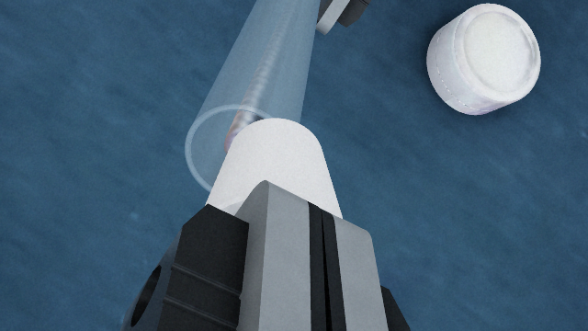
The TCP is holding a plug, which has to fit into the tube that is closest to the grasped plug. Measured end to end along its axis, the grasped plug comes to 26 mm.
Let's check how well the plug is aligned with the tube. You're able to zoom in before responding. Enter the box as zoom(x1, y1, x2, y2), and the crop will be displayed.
zoom(100, 0, 400, 300)
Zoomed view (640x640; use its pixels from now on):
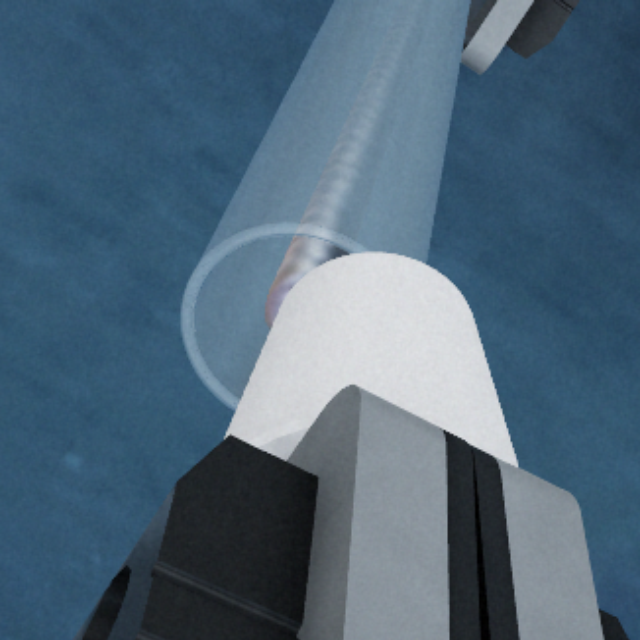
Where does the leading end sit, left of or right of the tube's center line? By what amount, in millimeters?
Right, 6.4 mm
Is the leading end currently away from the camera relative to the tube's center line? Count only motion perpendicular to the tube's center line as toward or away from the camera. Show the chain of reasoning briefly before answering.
Leading end at (375, 337), tube at (295, 333)
Gap along the axis ≈ 17.0 mm
Pushed straight in, it lands at (394, 246)
Its miss has a component of 110.1 px toward the camera
Scale that way ≈ 10.18 px/mm
Offset = 110.1 / 10.18 = 10.8 mm
So: No
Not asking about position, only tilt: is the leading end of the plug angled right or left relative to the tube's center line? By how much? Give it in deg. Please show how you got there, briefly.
Leading end at (375, 337)
10 mm back along its center line: (371, 412)
If it were straight, that would be at (362, 405)
The difference has a component of 11.2 px right
At about 14.53 px/mm, that's 11.2 / 14.53 = 0.8 mm
Its tail end leans asin(0.8 / 10) = 5° that way, so its leading end points left
So: Left, 5°
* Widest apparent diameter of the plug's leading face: 204 px
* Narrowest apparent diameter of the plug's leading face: 174 px
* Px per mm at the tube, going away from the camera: 9.8
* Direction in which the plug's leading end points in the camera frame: [0.00, -0.53, 0.85]
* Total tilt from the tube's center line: 5°
